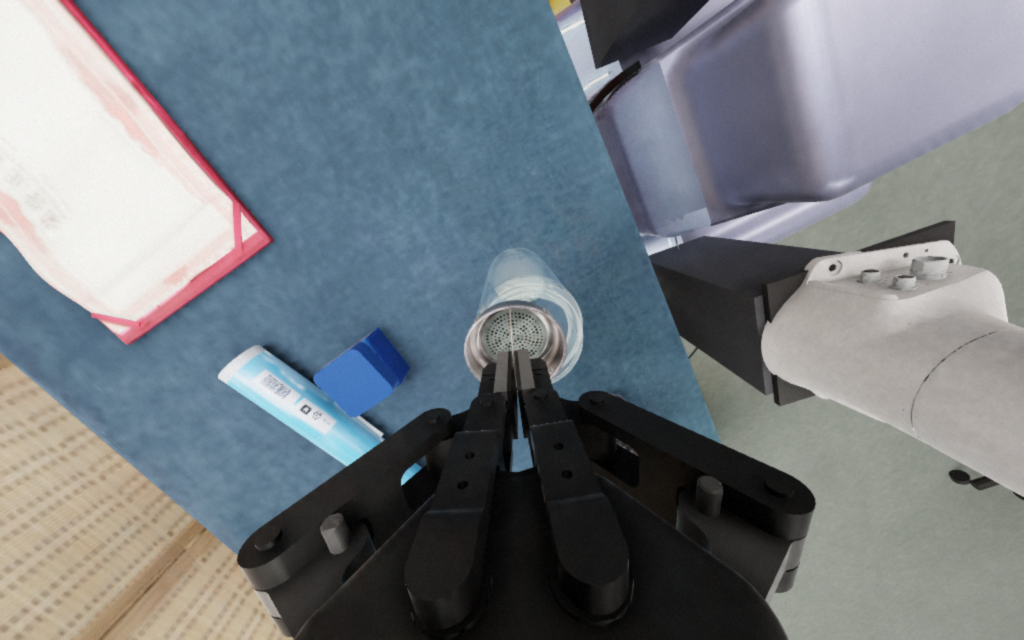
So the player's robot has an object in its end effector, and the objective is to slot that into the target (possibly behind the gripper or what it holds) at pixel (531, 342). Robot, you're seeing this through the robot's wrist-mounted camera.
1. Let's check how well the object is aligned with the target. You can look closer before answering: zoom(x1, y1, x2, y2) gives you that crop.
zoom(450, 210, 680, 440)
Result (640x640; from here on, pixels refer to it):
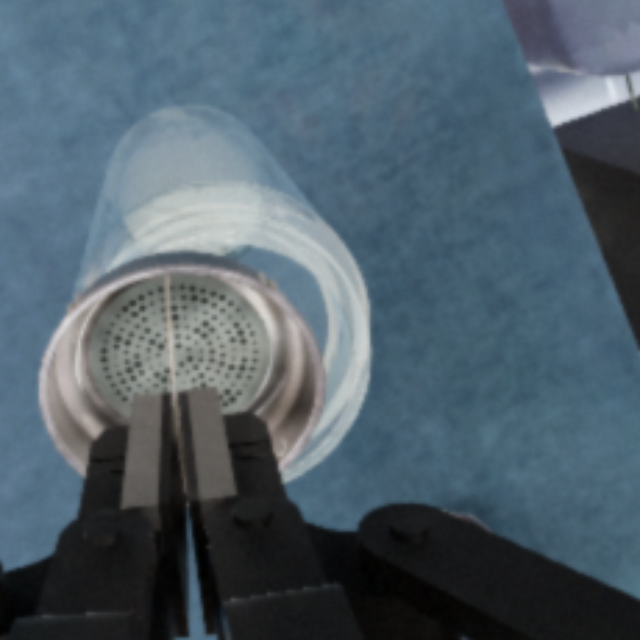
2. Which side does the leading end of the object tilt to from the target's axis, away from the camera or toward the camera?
Toward
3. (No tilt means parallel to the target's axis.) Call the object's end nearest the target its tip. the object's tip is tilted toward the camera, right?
yes
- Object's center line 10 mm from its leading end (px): (181, 382)
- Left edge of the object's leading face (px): (70, 371)
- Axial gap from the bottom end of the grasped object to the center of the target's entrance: 4.4 mm
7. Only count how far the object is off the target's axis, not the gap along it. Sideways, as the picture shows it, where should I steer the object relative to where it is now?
Further right
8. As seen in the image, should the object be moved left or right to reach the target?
Right
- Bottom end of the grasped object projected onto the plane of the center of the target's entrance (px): (178, 346)
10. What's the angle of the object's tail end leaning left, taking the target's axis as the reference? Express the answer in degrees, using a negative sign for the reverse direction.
+1
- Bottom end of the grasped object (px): (179, 355)
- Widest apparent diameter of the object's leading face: 222 px
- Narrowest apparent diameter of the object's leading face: 192 px
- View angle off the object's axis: 30°
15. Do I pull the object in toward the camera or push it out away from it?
Push it out away from the camera, 6.6 mm.
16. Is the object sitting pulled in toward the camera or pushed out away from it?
Pulled in toward the camera, 6.6 mm.
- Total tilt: 8°
